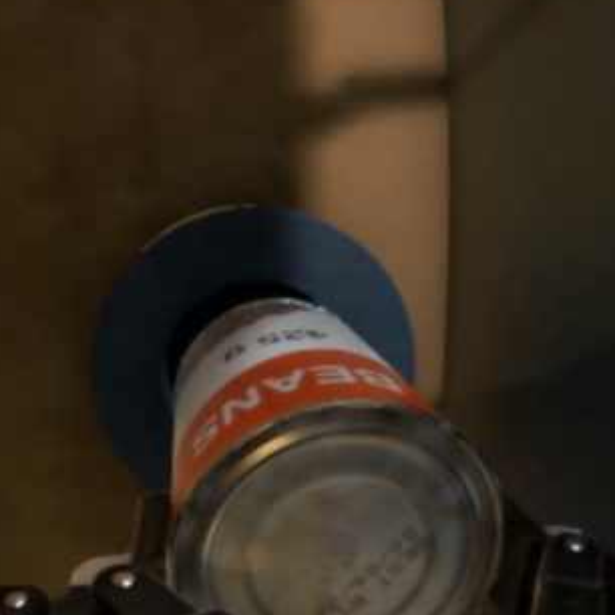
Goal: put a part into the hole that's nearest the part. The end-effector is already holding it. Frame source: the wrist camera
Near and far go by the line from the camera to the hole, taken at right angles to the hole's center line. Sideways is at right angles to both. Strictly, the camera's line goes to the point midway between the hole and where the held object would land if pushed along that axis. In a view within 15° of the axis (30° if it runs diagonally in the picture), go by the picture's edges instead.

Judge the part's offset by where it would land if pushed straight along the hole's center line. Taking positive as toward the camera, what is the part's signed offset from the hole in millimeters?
-4.1 mm

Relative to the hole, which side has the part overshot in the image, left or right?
Right

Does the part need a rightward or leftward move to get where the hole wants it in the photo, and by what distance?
Leftward, 3.5 mm
